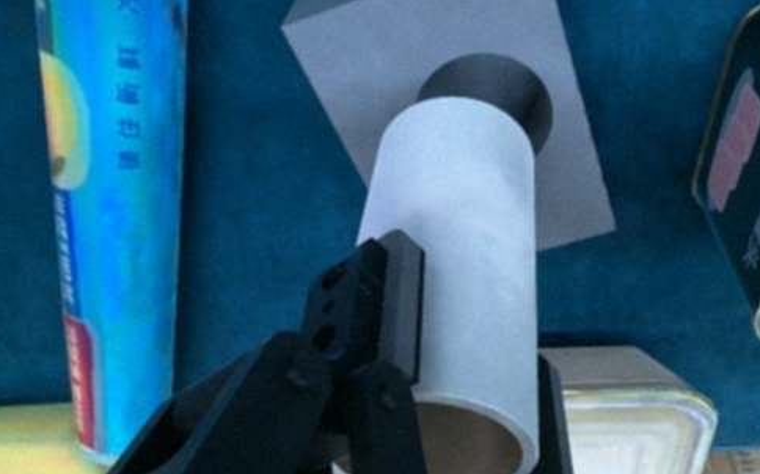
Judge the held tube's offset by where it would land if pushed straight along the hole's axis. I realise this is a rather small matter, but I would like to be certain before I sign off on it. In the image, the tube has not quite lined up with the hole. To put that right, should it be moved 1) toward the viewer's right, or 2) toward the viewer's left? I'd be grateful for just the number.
1
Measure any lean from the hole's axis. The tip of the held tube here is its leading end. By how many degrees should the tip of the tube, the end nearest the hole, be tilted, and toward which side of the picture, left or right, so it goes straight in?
3° to the left
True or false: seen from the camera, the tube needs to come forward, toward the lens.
False
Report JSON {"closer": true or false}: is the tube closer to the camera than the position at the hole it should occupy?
{"closer": true}
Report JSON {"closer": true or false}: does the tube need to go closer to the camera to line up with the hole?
{"closer": false}
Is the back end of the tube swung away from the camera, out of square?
Yes
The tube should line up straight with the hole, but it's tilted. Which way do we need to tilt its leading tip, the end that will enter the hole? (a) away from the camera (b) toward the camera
a
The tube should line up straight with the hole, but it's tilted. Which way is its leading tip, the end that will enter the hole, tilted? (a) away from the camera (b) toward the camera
b
